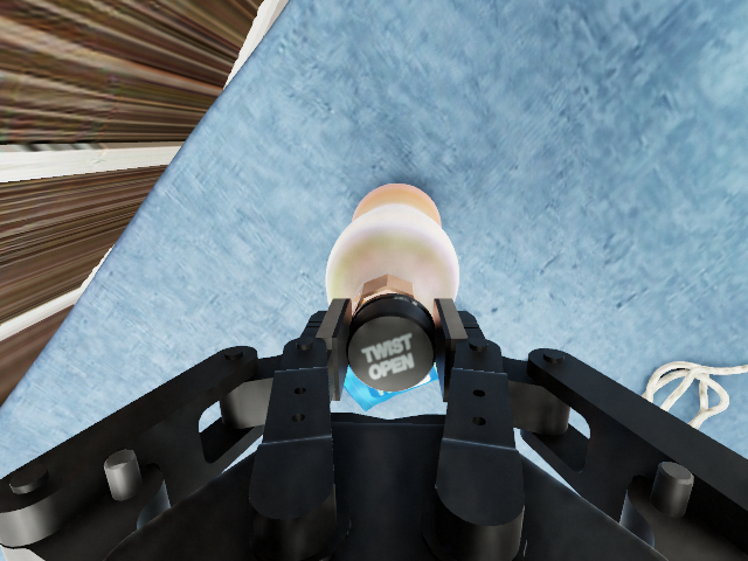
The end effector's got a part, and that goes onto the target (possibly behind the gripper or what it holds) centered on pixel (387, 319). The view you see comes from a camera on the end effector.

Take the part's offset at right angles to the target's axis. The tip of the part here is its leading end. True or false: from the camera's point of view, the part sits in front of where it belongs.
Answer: False

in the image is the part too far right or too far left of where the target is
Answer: too far right

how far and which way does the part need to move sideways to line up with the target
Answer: 2.0 mm left

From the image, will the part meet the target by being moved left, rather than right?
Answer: Yes
